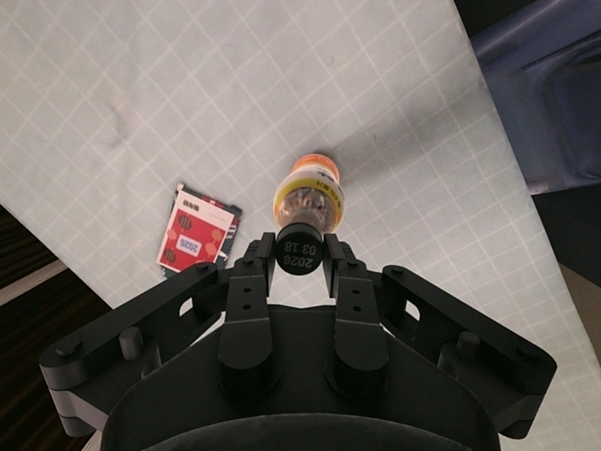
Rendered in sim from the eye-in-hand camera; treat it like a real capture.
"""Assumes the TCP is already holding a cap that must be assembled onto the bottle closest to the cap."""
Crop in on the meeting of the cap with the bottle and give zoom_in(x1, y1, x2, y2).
zoom_in(240, 180, 340, 280)
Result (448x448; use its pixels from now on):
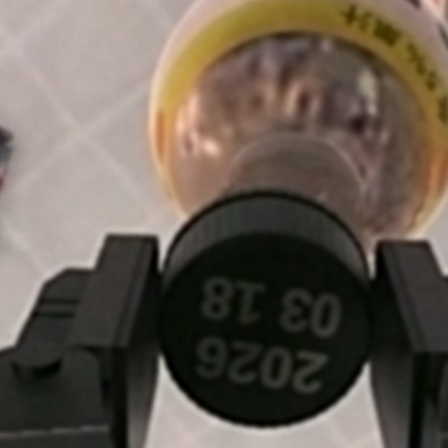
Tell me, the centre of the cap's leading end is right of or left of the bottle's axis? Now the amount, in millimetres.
1.3 mm left
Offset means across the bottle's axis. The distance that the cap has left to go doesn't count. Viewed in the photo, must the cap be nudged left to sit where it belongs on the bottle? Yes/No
No
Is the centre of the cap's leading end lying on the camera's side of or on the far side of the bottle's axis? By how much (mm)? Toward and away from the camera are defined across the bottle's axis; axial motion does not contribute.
1.9 mm to the camera's side
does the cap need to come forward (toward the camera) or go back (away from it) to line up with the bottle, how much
back, 1.9 mm
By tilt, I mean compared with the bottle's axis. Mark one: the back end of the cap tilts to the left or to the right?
right
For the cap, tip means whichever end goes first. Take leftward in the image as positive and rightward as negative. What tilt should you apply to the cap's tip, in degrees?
-5°
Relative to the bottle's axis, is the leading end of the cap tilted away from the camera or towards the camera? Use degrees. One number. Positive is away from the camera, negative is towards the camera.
4
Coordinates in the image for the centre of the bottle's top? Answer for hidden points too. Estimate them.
(284, 238)
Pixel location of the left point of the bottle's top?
(208, 223)
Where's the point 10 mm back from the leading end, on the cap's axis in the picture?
(265, 315)
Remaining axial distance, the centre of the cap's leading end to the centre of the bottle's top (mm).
21.9 mm
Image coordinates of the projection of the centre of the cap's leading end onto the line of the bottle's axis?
(272, 299)
